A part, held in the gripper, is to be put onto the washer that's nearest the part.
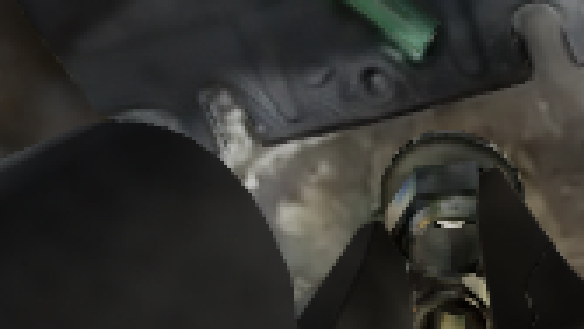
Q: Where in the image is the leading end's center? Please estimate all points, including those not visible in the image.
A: (447, 204)
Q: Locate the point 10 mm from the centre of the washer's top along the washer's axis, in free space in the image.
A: (442, 231)
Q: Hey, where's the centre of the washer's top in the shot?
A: (451, 202)
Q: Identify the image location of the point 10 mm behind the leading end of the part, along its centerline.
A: (450, 246)
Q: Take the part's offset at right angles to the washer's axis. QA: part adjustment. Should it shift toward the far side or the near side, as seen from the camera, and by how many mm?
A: Far side, 3 mm
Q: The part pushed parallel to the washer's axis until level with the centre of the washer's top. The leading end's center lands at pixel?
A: (452, 186)
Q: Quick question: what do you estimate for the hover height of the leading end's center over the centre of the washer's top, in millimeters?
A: 6 mm
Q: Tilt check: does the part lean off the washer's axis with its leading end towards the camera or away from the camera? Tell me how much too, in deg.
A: Towards, 11°
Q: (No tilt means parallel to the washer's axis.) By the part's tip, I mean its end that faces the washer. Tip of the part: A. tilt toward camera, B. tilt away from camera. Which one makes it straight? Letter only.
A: B
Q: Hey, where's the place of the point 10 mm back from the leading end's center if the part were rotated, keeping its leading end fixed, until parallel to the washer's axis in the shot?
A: (438, 234)
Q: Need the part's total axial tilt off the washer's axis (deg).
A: 19°
